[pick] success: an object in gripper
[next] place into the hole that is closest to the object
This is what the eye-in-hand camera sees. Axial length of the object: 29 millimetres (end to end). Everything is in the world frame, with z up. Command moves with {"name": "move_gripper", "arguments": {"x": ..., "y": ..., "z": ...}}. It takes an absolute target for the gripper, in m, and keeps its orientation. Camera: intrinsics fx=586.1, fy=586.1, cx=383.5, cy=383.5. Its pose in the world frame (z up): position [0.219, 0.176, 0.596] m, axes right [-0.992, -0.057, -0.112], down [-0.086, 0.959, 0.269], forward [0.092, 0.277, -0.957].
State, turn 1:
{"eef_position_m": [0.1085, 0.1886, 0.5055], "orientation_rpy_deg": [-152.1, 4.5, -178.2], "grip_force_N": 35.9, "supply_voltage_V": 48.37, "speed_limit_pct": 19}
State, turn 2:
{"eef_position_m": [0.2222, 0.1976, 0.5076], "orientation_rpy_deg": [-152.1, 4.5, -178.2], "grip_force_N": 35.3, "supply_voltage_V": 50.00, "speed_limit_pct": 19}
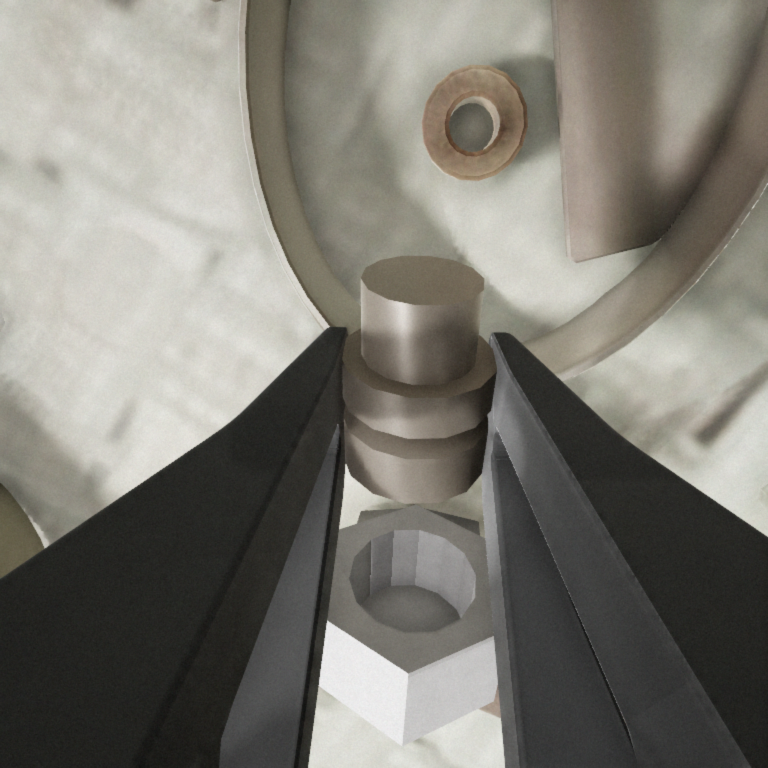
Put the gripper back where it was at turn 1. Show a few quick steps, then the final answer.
Now at [0.2222, 0.1976, 0.5076]
Move by [-0.1137, -0.0090, -0.0021]
x: 0.2222 - 0.1137 = 0.1085
y: 0.1976 - 0.0090 = 0.1886
z: 0.5076 - 0.0021 = 0.5055
So: {"name": "move_gripper", "arguments": {"x": 0.1085, "y": 0.1886, "z": 0.5055}}
